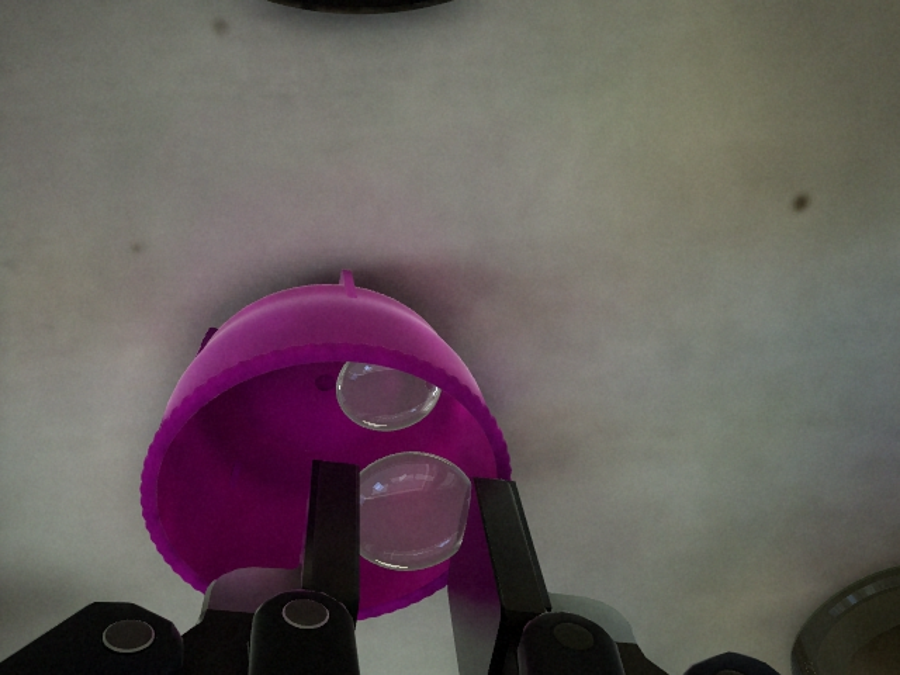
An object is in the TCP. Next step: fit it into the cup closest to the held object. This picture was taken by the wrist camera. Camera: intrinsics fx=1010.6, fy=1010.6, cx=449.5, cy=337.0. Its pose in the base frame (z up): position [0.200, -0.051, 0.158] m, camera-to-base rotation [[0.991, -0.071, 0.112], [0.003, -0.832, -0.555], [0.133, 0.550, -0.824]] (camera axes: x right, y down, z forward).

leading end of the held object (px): (408, 503)
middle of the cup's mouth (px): (331, 501)
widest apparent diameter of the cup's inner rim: 341 px
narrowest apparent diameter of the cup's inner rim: 252 px
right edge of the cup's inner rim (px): (498, 482)
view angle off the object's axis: 32°
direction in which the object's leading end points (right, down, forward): [-0.09, -0.38, 0.92]
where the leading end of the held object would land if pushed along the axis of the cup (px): (407, 495)
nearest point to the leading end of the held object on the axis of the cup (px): (331, 509)
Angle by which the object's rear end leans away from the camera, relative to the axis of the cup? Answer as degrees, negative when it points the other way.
-11
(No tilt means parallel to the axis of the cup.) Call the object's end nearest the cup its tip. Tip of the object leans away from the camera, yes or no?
Yes
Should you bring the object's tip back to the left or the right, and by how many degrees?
The left, 2°
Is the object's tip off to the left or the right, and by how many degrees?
The right, 2°
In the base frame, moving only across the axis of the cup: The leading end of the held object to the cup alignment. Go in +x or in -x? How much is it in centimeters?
1.25 cm -x
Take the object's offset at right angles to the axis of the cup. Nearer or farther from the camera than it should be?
farther
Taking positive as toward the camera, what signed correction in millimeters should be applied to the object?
+0.7 mm
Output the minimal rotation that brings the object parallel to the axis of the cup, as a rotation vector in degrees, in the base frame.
[11, 3, 0]
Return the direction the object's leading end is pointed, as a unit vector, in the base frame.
[0.04, -0.19, -0.98]
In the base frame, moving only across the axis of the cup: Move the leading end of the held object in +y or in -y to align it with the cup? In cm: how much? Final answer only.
0.03 cm +y
